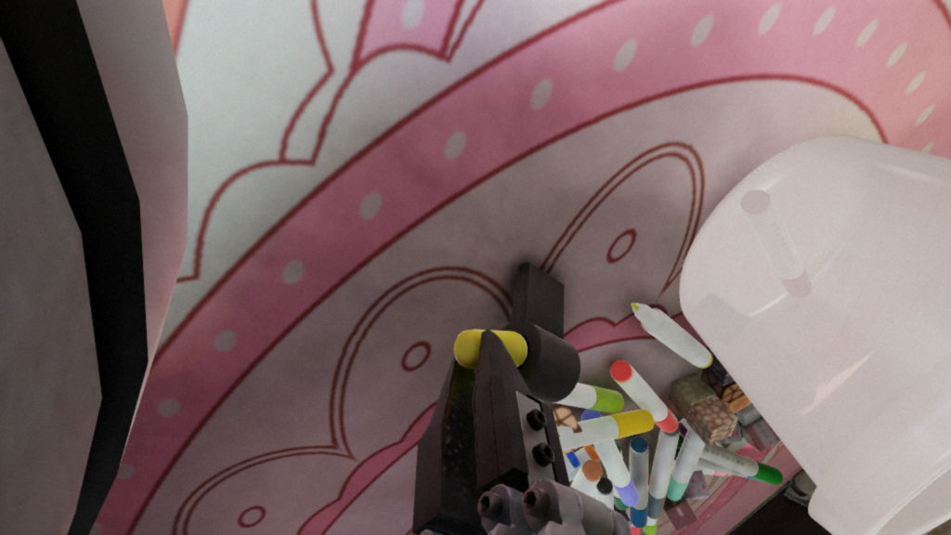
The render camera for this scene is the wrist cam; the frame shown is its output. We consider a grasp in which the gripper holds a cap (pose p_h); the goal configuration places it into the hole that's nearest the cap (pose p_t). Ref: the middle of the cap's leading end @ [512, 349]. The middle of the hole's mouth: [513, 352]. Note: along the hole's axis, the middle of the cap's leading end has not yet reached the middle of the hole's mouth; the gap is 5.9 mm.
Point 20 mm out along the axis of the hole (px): [480, 337]
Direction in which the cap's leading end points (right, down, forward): [0.63, 0.15, 0.76]
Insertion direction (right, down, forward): [0.70, 0.41, 0.59]
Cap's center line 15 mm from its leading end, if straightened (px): [486, 337]
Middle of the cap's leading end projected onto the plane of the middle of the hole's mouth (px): [521, 353]

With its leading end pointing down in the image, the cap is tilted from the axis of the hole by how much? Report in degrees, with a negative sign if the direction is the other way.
-13

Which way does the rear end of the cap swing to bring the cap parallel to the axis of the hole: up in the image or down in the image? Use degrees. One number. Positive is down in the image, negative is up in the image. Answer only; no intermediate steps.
-13

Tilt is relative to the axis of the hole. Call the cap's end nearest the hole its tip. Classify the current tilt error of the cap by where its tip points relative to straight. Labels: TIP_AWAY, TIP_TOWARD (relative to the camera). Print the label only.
TIP_AWAY

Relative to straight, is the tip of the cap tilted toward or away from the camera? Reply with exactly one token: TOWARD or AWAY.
AWAY

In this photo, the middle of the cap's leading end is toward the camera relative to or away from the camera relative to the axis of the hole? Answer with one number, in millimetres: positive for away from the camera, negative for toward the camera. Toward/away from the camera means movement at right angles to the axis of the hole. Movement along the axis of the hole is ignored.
-4.4

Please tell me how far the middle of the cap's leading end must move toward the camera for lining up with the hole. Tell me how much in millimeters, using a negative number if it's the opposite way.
-4.4
